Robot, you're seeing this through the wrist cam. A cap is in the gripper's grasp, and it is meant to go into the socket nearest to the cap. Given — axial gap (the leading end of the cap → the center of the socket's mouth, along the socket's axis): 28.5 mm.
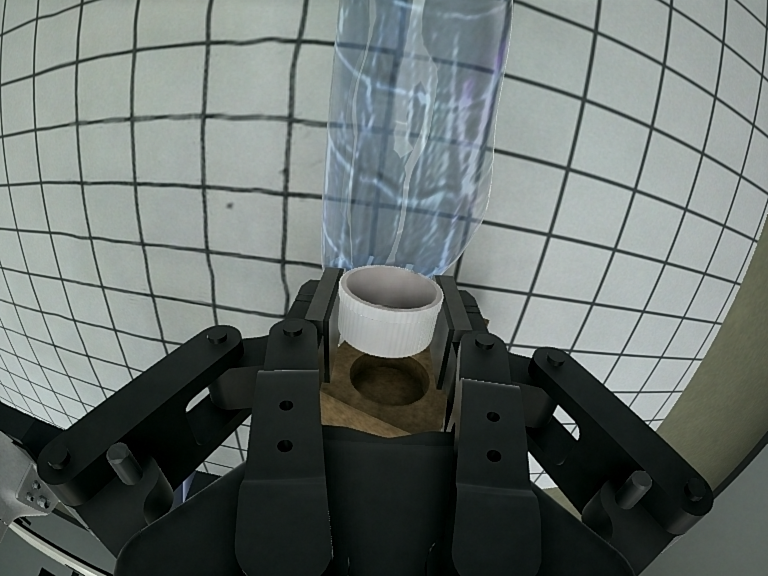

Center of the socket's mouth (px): [390, 376]
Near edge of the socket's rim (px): [385, 405]
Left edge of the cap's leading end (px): [338, 322]
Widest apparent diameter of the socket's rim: 81 px
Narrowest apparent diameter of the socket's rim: 55 px
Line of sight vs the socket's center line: 47 degrees
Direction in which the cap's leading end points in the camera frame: [-0.13, 0.89, 0.43]
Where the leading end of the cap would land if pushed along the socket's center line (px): [374, 391]
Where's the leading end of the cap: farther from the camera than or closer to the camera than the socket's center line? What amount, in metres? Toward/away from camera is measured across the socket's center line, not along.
Closer, 0.0098 m
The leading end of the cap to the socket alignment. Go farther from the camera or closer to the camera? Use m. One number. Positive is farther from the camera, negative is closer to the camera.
0.0098
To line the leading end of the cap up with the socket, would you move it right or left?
Right
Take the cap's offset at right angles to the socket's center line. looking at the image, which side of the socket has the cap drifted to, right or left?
left
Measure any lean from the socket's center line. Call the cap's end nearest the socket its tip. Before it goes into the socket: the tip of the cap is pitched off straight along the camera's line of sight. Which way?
Toward the lens
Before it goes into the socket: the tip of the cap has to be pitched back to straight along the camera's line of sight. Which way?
Away from the lens
